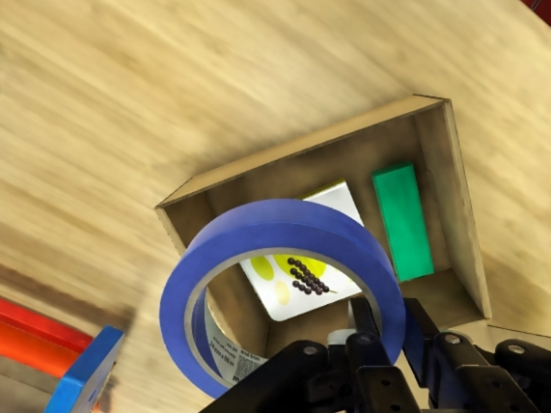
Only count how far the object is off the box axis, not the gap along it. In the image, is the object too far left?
Yes

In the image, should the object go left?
No

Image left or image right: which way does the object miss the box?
Image left

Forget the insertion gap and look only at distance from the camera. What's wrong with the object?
Too close to the camera.

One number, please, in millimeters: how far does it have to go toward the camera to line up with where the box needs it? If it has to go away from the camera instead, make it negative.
-13.6 mm

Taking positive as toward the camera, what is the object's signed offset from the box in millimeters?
+13.6 mm

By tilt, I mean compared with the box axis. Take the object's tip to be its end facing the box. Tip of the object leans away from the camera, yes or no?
No
